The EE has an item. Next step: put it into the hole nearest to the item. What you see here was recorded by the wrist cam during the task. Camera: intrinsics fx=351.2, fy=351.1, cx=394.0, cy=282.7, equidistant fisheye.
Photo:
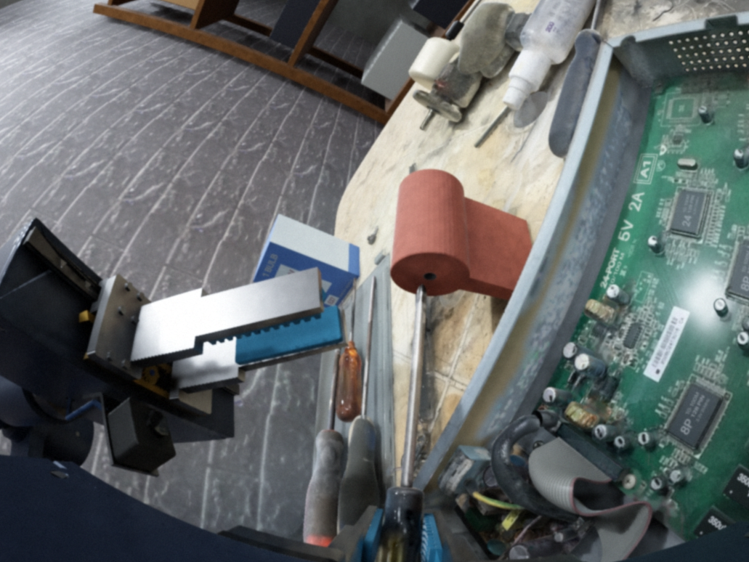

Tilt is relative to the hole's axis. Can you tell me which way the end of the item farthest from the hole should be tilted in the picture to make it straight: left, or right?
Right

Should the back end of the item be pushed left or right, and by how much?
Right, 1.5°

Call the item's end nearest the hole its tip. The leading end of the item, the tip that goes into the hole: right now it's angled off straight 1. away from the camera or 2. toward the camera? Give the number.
2

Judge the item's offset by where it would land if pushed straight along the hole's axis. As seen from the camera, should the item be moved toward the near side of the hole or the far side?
near

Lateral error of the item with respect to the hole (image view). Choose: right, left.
Left
